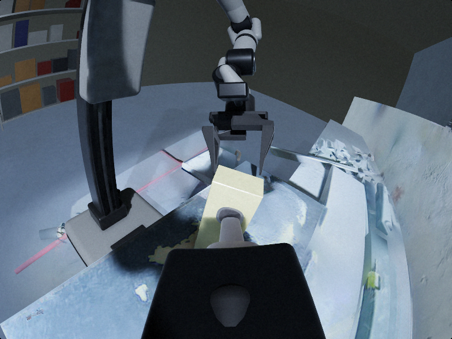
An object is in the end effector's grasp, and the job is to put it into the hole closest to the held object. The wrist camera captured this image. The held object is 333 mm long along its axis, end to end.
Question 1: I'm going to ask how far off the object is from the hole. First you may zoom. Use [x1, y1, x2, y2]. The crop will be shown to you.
[180, 170, 280, 270]
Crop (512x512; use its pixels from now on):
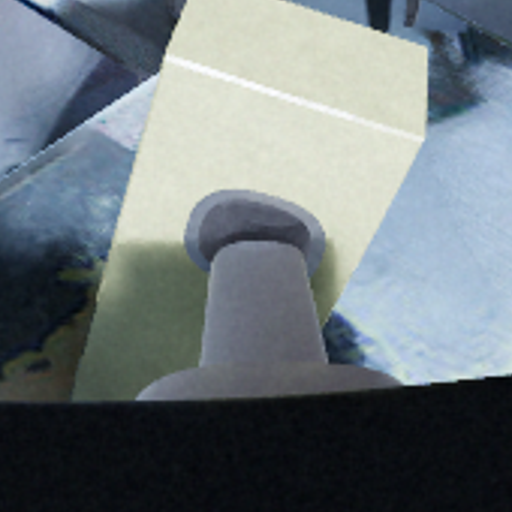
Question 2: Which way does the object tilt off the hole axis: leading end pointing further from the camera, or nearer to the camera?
Nearer
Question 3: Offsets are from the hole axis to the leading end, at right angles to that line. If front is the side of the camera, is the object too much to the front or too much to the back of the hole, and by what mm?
Too much to the front, 2.9 mm.
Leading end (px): (256, 263)
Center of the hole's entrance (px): (254, 242)
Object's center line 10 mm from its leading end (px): (259, 313)
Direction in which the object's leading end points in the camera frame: [-0.04, -0.71, 0.71]
